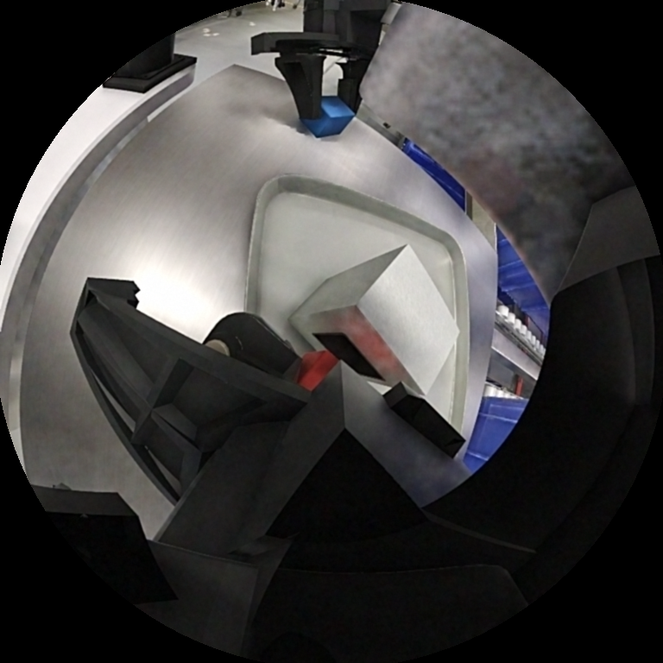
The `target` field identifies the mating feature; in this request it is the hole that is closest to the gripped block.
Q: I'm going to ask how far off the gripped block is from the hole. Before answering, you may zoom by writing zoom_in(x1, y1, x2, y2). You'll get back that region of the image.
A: zoom_in(240, 300, 400, 460)
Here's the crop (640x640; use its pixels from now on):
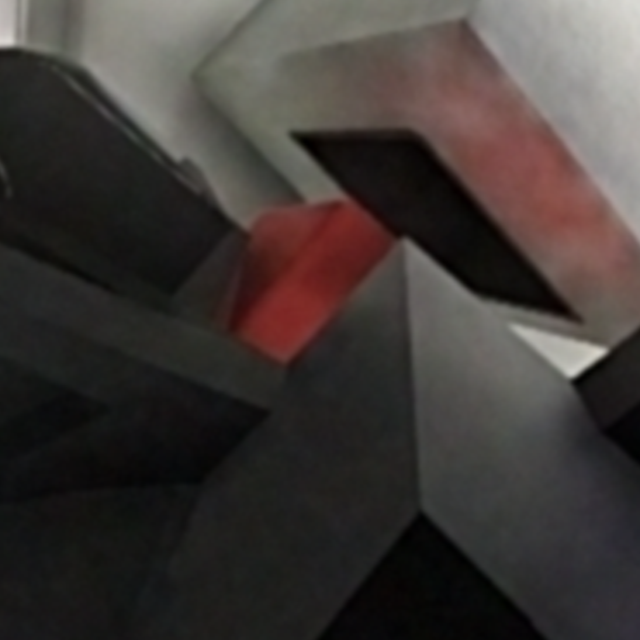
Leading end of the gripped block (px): [392, 282]
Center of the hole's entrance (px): [426, 222]
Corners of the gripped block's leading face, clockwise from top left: [265, 206], [349, 191], [544, 369], [423, 346]
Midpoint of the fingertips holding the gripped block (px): [315, 379]
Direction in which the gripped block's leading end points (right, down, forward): [0.60, -0.72, 0.34]
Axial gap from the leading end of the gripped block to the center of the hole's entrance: 11.3 mm
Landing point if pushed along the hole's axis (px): [439, 223]
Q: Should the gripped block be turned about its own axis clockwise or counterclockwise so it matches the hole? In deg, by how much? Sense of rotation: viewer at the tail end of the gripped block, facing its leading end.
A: Clockwise, 9.0 degrees
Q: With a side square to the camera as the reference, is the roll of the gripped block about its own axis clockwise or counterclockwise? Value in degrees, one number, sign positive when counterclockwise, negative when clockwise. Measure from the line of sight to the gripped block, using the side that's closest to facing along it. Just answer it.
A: -19.2
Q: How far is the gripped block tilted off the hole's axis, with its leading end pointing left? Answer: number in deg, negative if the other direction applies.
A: 1.3
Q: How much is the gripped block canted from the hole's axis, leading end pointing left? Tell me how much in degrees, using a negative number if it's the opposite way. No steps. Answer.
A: 1.3
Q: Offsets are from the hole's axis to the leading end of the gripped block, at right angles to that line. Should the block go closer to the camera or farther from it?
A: Farther
